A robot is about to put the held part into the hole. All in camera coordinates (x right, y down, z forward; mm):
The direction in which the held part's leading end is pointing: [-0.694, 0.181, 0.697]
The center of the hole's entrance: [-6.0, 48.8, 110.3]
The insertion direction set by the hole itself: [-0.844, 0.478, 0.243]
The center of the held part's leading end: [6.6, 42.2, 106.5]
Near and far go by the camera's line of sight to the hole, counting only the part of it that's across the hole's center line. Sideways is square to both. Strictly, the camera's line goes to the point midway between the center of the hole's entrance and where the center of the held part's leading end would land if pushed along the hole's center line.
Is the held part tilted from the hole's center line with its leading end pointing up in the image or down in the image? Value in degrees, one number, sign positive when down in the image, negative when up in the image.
-21

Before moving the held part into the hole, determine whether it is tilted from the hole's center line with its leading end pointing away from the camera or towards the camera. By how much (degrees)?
Away, 26 degrees

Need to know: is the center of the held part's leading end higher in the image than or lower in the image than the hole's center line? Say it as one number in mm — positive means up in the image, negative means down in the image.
-0.5
